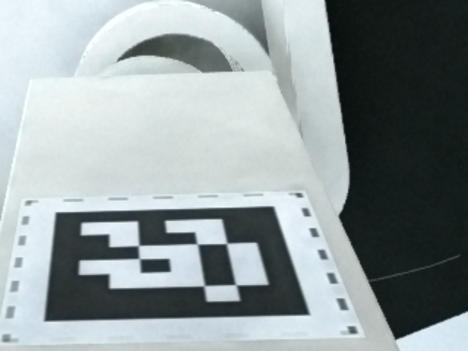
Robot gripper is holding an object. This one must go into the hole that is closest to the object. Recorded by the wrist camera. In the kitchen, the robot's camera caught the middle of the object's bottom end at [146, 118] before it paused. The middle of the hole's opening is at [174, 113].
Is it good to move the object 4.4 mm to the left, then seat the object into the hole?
No. That move goes the wrong way. Tilt the object's back end 12 deg toward the top of the picture, pivoting on its leading end. Move the object 4.4 mm to the right. Then slide it straight in.
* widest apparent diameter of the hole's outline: 158 px
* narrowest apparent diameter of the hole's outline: 155 px
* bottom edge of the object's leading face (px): [145, 180]
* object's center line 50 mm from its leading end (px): [161, 272]
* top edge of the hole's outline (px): [175, 34]
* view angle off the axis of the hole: 8 deg
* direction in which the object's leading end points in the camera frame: [0.03, -0.32, 0.95]
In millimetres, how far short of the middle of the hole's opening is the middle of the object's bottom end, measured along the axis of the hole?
Hard to tell from nearly end-on: roughly 0 to 8 mm. A side view would settle it.
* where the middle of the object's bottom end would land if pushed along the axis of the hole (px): [145, 114]
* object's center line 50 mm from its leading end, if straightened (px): [156, 178]
